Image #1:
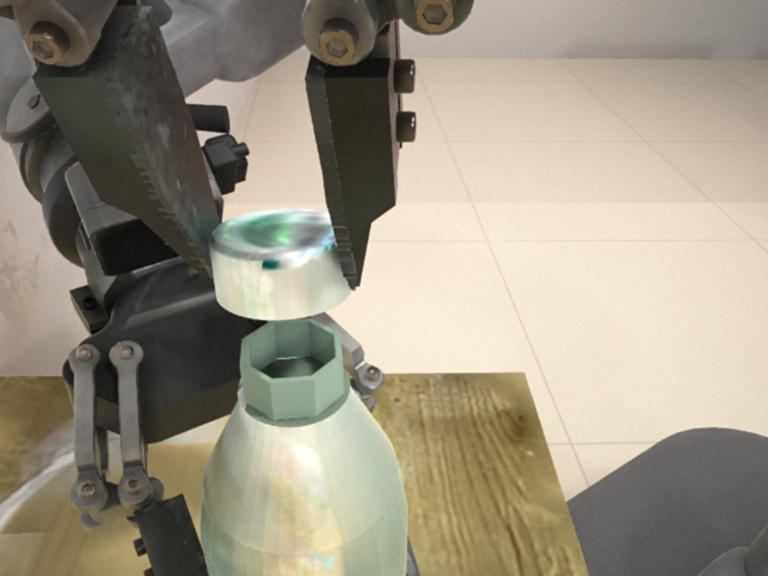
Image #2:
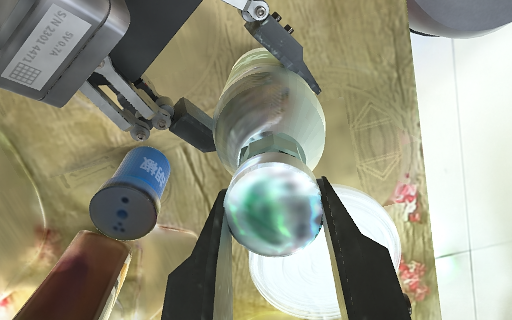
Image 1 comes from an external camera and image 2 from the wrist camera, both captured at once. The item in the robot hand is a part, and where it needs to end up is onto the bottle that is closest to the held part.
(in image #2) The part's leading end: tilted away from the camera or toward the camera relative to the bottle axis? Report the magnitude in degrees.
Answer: Away, 8°
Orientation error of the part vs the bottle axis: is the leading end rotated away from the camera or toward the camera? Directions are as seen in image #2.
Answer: Away
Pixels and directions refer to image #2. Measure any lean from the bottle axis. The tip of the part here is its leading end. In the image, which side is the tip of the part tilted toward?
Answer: Right
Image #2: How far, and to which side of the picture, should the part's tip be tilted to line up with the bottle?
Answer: 2° to the left
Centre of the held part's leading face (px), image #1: (285, 290)
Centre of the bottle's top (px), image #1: (291, 348)
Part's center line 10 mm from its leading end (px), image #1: (281, 248)
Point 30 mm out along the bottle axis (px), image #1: (282, 236)
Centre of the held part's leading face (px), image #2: (274, 195)
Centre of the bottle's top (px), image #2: (273, 176)
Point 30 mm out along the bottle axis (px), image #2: (278, 219)
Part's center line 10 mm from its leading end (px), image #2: (274, 207)
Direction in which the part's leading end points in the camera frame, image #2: [0.05, -0.26, 0.96]
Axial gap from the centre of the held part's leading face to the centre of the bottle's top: 16 mm
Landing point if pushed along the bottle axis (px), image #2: (271, 175)
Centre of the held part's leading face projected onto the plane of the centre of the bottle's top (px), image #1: (289, 346)
